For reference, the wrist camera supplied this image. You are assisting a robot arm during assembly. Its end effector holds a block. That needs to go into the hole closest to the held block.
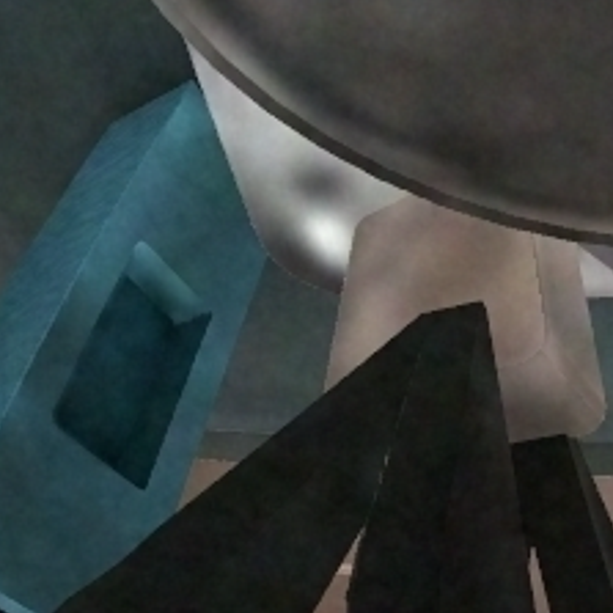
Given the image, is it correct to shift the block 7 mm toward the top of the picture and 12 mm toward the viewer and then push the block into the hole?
No. Tilt the block's back end 4 degrees toward the bottom of the picture, pivoting on its leading end. Turn it 2 degrees clockwise, as seen from its back end. Then make that move, and slide it straight in.
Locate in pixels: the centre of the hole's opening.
(140, 360)
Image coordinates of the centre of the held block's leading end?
(373, 339)
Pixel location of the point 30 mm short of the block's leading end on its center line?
(530, 286)
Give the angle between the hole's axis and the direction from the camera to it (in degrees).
42 degrees
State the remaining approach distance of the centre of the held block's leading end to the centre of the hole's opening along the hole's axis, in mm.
45 mm
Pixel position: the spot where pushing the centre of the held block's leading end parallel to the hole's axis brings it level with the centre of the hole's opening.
(191, 382)
